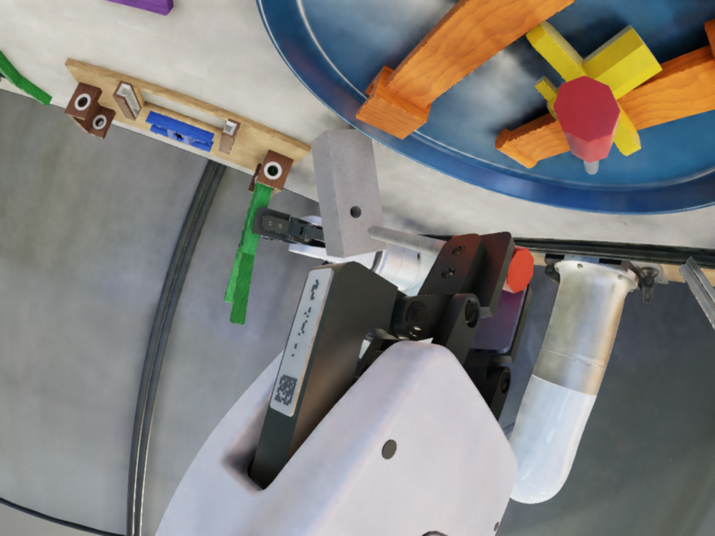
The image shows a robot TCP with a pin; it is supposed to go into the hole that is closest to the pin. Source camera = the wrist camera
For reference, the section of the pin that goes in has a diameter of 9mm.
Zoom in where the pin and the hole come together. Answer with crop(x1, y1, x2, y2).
crop(320, 200, 420, 300)
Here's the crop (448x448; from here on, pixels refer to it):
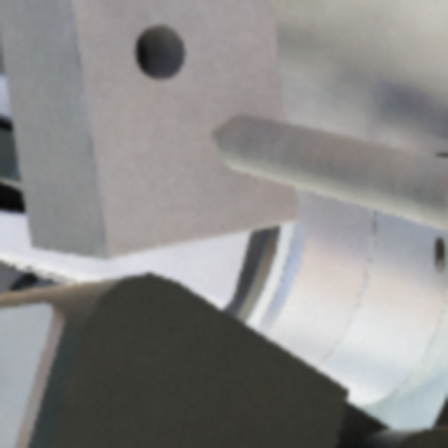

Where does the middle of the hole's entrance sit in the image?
(160,52)

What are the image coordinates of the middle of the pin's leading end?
(220,136)

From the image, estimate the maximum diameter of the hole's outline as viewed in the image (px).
55 px

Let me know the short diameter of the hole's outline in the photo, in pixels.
49 px

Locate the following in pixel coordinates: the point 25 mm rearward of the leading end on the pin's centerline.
(296,155)

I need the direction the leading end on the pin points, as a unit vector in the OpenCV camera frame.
[-0.43, -0.21, 0.88]

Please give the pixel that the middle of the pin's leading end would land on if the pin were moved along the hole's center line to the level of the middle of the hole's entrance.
(163,137)

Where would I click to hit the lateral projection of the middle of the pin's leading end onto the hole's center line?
(217,44)

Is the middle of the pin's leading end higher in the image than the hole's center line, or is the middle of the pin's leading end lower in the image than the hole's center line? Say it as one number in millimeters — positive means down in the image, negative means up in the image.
+15.0

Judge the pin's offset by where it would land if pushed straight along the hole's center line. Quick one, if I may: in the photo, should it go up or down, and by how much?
Up, 15.0 mm

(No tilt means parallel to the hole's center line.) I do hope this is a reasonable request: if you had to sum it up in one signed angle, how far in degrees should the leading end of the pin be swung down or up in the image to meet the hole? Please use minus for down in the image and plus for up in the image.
-7°

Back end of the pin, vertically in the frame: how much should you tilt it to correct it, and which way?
7°, up

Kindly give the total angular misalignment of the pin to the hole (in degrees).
7°
